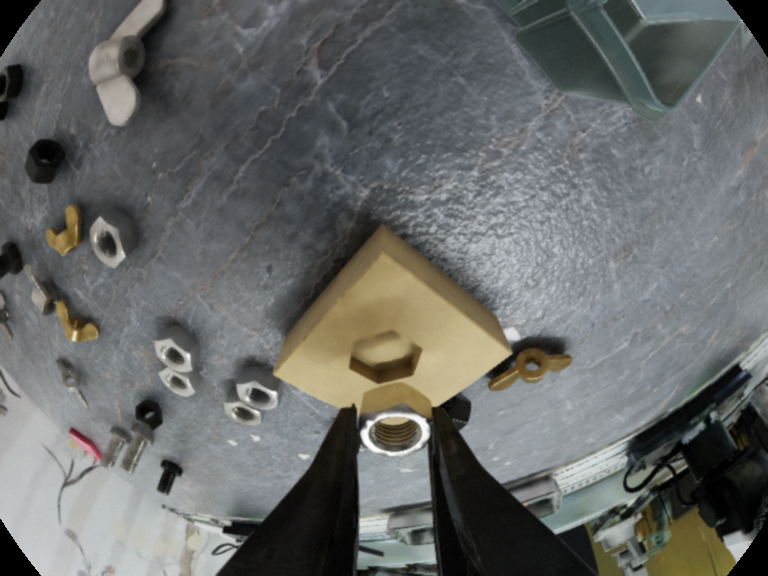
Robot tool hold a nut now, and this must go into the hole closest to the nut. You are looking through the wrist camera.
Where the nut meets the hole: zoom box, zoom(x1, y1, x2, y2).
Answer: zoom(330, 300, 500, 470)
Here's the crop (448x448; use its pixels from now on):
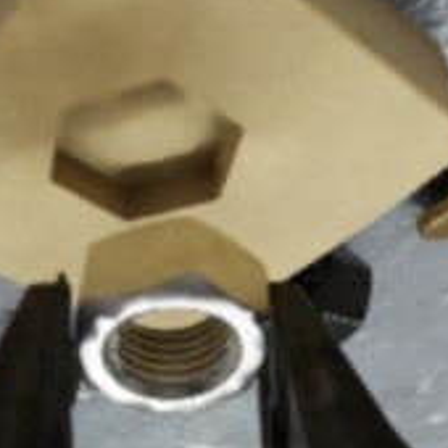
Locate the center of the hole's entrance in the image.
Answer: (144, 156)
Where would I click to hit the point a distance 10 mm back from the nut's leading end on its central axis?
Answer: (171, 339)
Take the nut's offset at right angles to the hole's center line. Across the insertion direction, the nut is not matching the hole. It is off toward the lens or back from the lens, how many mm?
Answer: Back from the lens, 5.7 mm.
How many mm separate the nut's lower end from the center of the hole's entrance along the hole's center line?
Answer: 19.6 mm
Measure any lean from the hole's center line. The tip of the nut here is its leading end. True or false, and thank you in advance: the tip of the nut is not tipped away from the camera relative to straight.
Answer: False
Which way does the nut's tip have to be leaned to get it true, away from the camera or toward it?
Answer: Toward
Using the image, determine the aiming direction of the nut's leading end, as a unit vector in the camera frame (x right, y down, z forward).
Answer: [-0.01, -0.34, 0.94]
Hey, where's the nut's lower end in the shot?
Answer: (168, 287)
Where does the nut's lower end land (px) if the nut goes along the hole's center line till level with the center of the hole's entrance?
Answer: (164, 182)
